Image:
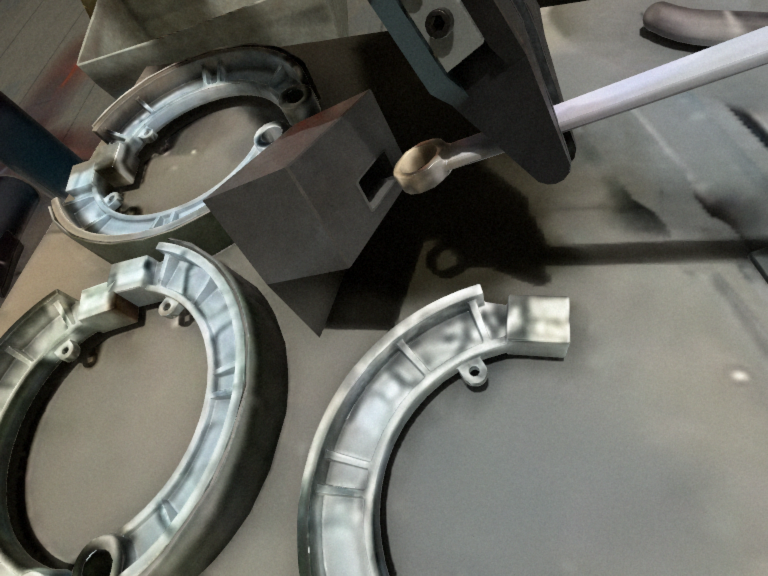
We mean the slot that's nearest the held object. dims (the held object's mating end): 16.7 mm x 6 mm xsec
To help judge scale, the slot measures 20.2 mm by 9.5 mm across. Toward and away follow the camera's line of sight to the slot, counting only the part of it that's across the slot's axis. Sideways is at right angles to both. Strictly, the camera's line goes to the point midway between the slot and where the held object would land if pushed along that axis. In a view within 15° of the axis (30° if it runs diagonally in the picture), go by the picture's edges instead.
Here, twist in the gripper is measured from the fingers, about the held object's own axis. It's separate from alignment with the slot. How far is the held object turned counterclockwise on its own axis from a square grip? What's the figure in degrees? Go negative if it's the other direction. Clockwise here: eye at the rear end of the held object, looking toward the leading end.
17
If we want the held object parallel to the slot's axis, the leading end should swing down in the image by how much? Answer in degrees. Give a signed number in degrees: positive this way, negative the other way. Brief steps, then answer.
Leading end at [399, 174]
50 mm back along its center line: [581, 110]
If it were straight, that would be at [583, 115]
The difference has a component of 5.5 px up in the image
At about 4.58 px/mm, that's 5.5 / 4.58 = 1.2 mm
Its rear end leans asin(1.2 / 50) = 1° that way, so its leading end points down in the image
Answer: -1
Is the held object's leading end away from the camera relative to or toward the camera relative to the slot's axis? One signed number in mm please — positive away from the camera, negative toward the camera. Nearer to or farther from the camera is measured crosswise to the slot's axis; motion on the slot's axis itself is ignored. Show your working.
Leading end at [399, 174], slot at [378, 179]
Gap along the axis ≈ 8.7 mm
Pushed straight in, it lands at [375, 182]
Its miss has a component of 4.4 px toward the camera
Scale that way ≈ 1.78 px/mm
Offset = 4.4 / 1.78 = 2.5 mm
Answer: -2.5
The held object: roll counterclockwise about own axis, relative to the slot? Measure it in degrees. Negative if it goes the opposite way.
11
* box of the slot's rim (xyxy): [357, 150, 397, 210]
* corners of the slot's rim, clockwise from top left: [383, 150], [397, 176], [373, 210], [357, 182]
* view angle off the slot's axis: 58 degrees
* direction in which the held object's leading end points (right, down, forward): [-0.80, 0.14, 0.58]
